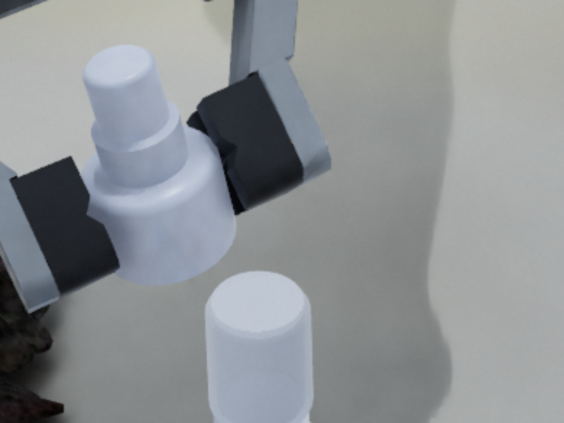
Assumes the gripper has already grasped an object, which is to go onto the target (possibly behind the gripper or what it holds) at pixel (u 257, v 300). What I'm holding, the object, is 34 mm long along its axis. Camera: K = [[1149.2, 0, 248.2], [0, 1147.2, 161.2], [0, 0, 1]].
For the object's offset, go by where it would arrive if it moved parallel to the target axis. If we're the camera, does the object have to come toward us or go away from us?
toward us

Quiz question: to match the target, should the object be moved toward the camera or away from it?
Toward it

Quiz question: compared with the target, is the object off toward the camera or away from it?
Away from it

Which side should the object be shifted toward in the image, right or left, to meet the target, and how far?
Right, 13.6 mm

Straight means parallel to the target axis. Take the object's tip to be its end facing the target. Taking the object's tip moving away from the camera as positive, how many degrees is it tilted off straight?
5°

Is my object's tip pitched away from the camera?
Yes.

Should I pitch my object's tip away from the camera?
No.

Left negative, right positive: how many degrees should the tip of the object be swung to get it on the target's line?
-8°
